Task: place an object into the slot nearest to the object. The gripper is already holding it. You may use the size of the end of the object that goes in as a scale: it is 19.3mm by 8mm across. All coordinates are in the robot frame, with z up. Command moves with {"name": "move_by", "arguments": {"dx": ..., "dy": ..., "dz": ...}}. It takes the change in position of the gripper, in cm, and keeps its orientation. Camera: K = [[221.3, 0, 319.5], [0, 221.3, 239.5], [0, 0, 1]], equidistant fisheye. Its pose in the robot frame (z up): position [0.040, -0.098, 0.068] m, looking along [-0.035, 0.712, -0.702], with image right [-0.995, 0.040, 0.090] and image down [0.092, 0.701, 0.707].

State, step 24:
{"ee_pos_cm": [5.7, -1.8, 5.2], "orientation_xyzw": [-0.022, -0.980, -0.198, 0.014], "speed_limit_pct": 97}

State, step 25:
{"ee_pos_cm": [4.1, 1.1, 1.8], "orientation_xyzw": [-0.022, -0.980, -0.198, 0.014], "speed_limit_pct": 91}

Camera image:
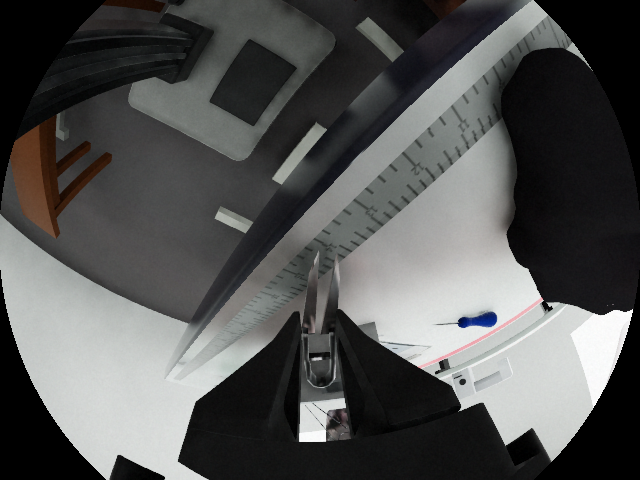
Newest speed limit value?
91%

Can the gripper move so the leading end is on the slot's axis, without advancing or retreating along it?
{"name": "move_by", "arguments": {"dx": -0.9, "dy": -0.2, "dz": 0.3}}
